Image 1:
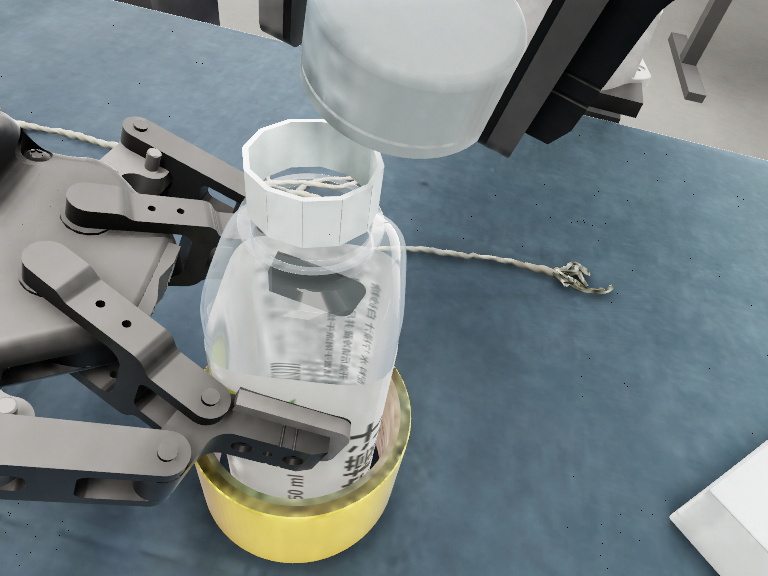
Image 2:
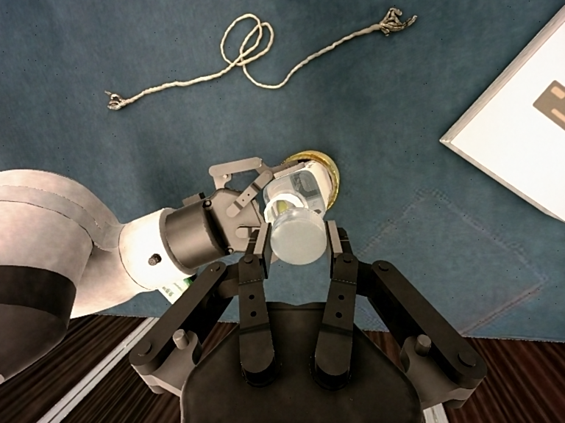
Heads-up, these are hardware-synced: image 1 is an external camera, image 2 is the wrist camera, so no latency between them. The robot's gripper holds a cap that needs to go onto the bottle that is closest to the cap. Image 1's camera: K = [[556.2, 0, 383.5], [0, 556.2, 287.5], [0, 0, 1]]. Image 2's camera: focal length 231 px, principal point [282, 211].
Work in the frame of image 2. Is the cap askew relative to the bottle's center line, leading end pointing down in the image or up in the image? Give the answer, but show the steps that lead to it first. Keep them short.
Leading end at [298, 229]
10 mm back along its center line: [298, 237]
If it were straight, that would be at [295, 235]
The difference has a component of 2.1 px down in the image
At about 1.24 px/mm, that's 2.1 / 1.24 = 1.7 mm
Its back end leans asin(1.7 / 10) = 10° that way, so its leading end points up in the image
So: Up
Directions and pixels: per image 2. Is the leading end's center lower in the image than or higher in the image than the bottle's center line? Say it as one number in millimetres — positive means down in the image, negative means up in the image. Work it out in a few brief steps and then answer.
Leading end at [298, 229], bottle at [282, 216]
Gap along the axis ≈ 26.2 mm
Pushed straight on, it lands at [304, 218]
Its miss has a component of 0.3 px down in the image
Scale that way ≈ 1.06 px/mm
Offset = 0.3 / 1.06 = 0.3 mm
So: +0.3
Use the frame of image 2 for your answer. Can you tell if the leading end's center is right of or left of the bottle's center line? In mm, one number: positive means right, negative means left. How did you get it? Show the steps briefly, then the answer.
Leading end at [298, 229], bottle at [282, 216]
Gap along the axis ≈ 26.2 mm
Pushed straight on, it lands at [304, 218]
Its miss has a component of 21.6 px right
Scale that way ≈ 1.11 px/mm
Offset = 21.6 / 1.11 = 19.5 mm
So: +19.5
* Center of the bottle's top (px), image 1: [313, 156]
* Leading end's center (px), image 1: [399, 81]
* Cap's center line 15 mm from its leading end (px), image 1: [419, 16]
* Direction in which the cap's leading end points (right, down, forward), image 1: [-0.21, 0.47, 0.86]
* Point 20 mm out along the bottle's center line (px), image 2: [276, 224]
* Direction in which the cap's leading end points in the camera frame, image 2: [0.08, -0.47, 0.88]
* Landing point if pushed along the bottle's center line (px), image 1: [384, 184]
